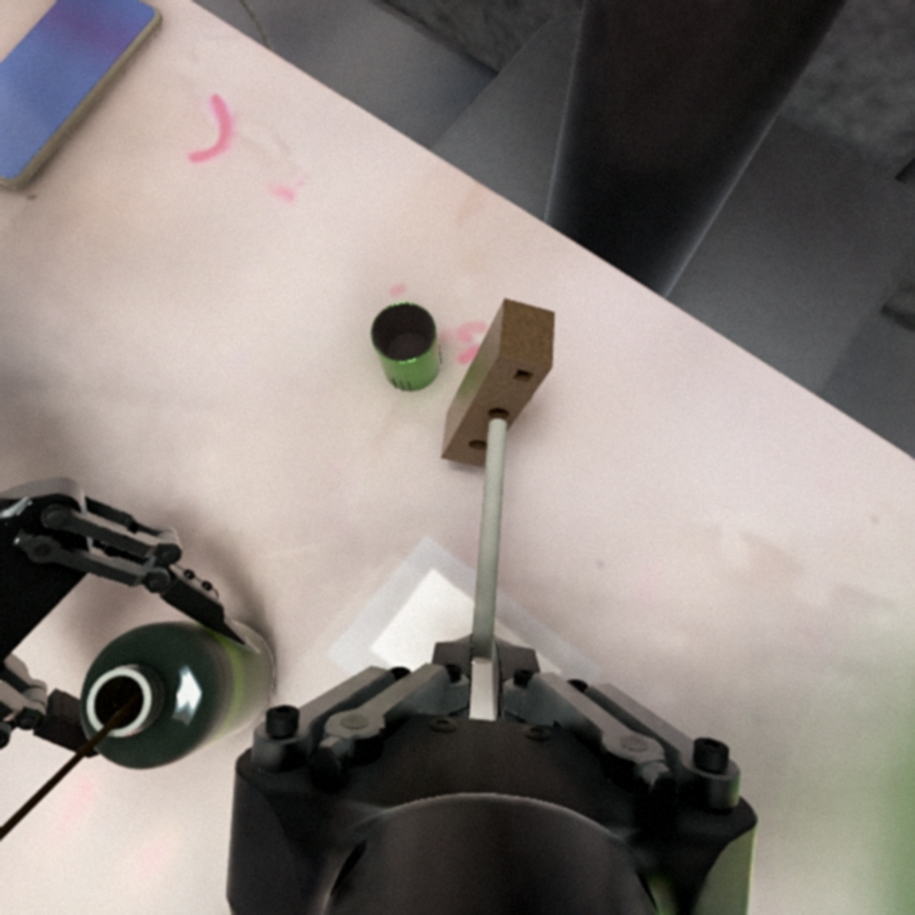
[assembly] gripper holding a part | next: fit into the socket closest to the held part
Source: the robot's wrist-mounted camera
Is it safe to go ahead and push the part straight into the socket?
Not yet. Swing the part's rear end 5° farther from the camera, pivoting on its leading end. Move the part 0.3 cm farther from the camera. Then slide it straight in.
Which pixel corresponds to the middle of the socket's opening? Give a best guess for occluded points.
(498, 413)
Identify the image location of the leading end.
(498, 423)
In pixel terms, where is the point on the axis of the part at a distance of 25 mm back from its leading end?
(494, 471)
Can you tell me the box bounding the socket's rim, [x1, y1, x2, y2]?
[487, 407, 509, 419]
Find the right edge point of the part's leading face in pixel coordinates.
(507, 424)
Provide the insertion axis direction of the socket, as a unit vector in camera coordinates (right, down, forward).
[0.11, -0.88, 0.46]
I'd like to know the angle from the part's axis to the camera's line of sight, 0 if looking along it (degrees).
54
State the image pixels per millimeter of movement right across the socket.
2.2
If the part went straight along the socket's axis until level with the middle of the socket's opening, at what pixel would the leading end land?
(499, 410)
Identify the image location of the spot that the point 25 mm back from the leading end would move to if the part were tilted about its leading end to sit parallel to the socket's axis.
(493, 473)
